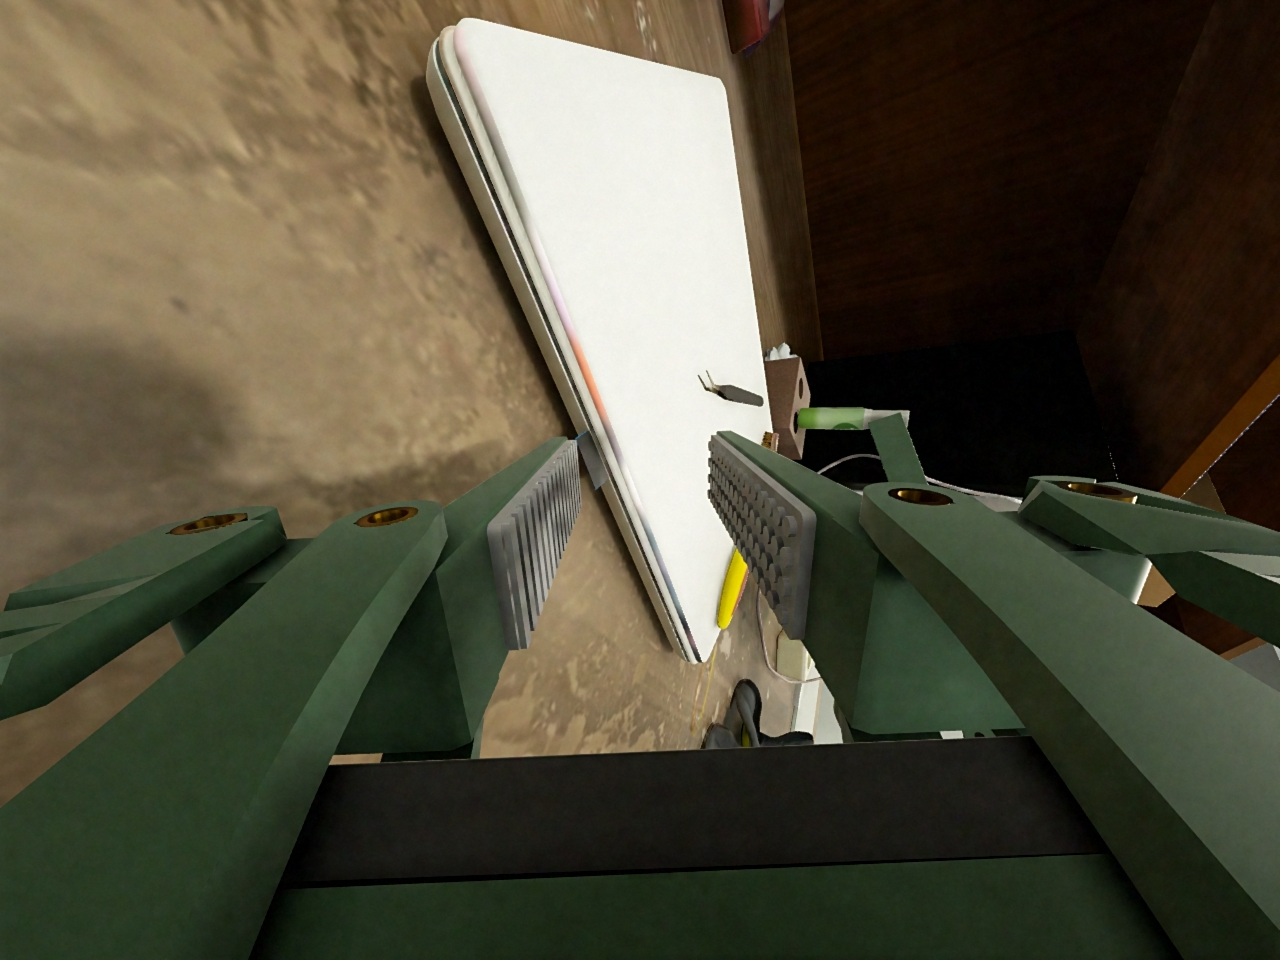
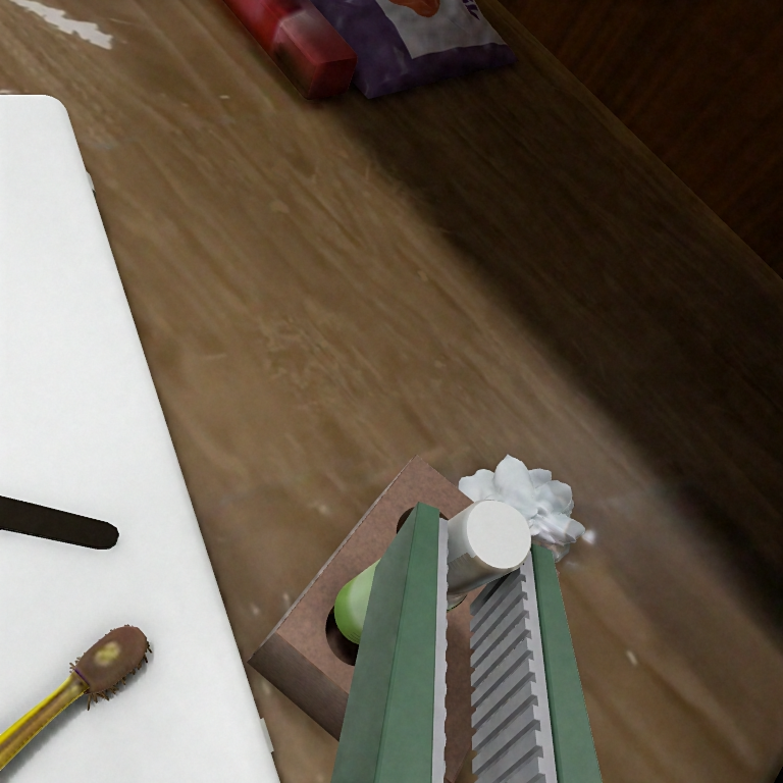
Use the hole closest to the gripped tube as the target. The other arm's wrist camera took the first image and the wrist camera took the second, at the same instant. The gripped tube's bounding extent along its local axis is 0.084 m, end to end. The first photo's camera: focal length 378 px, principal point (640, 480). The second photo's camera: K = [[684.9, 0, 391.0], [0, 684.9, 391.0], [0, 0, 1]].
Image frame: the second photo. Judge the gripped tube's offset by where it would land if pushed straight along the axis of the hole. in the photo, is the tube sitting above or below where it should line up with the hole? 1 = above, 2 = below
1
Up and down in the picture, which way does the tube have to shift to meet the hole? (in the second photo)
Down
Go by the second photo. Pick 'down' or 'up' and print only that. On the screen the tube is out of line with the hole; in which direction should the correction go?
down
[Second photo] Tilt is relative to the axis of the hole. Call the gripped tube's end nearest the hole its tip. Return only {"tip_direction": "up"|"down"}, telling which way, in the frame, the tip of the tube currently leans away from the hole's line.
{"tip_direction": "up"}
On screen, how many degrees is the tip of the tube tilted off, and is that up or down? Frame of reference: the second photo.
3.7°, up
